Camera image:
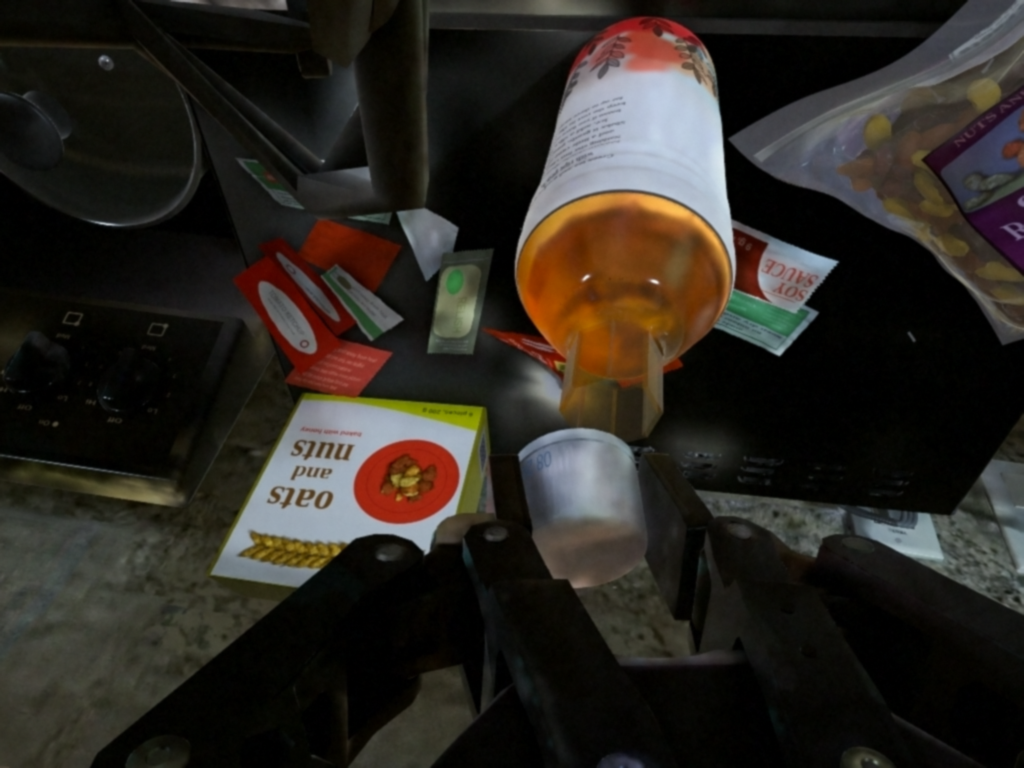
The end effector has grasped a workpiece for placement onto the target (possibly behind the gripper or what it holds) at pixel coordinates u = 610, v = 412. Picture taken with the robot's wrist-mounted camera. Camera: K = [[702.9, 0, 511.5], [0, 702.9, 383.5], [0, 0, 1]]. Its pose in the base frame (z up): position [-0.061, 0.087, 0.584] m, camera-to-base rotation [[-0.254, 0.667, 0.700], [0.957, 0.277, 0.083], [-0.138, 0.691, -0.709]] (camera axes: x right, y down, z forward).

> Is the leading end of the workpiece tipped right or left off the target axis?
left

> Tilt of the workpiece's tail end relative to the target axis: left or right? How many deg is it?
right, 10 deg

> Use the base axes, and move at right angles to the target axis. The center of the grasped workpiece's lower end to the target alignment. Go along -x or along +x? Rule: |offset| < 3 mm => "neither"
-x

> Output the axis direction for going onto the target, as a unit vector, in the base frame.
[0.00, 0.00, -1.00]

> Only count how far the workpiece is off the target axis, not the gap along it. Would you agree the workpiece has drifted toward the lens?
No

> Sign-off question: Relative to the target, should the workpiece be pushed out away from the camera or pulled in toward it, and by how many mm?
In toward the camera, 9.4 mm

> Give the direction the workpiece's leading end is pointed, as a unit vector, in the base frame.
[0.07, -0.15, -0.99]

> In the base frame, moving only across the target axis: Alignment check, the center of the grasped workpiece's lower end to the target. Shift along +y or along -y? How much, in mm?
+y, 5.0 mm

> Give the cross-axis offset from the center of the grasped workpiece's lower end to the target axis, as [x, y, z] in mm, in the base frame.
[-11.3, 5.0, 0.0]

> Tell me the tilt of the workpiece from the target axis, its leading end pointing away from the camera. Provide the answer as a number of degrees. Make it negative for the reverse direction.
+1
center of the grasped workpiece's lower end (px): (573, 470)
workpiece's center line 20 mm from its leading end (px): (581, 538)
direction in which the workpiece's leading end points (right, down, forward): [-0.03, -0.68, 0.74]
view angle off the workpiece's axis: 50 deg
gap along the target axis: 12.0 mm
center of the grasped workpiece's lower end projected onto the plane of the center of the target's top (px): (576, 434)
